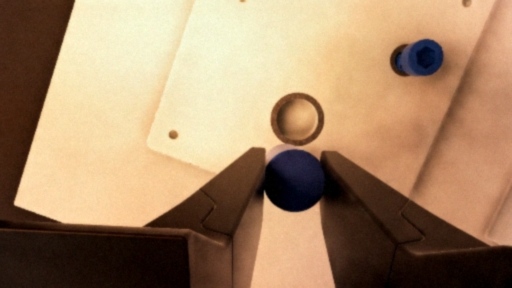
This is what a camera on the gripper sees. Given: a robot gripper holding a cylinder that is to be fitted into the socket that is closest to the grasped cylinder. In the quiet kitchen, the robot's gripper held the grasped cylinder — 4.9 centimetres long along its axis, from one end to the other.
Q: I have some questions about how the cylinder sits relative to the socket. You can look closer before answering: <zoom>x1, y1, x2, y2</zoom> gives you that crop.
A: <zoom>170, 70, 350, 250</zoom>
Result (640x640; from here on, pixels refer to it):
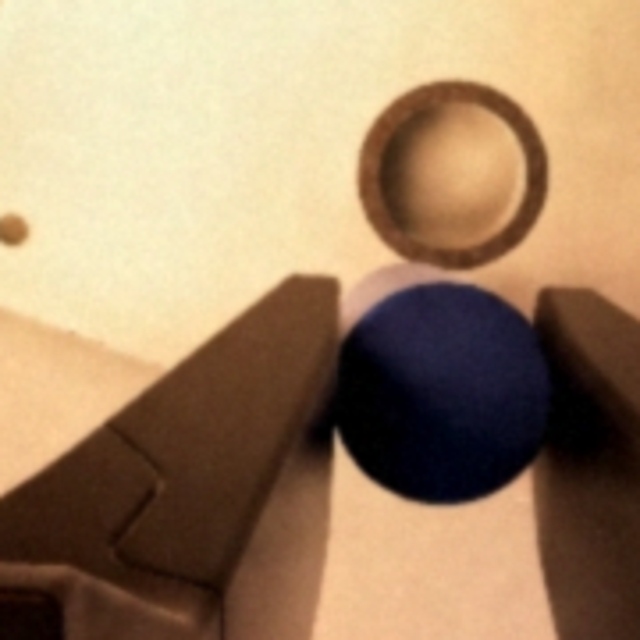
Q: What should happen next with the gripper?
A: Swing the cylinder's rear end 6 deg down in the image, pivoting on its leading end. Shift the cylinder 6 mm right and 16 mm up in the image. Then guide it straight in.
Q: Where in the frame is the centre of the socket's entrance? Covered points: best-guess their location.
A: x=452, y=176
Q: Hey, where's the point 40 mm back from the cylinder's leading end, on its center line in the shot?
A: x=436, y=379
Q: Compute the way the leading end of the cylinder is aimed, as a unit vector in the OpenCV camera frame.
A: [0.02, -0.03, 1.00]
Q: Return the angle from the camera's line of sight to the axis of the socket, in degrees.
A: 7 deg
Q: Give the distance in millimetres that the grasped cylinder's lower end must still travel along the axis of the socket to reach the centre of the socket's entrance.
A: Can't tell exactly when looking along the axis: roughly 5 to 22 mm. A look from the side would settle it.
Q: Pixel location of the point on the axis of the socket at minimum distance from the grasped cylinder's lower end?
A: x=467, y=187
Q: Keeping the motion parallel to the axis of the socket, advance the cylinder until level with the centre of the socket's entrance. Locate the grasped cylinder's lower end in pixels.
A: x=400, y=312
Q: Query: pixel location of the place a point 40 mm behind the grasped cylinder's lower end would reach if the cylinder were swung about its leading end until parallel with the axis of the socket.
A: x=442, y=436
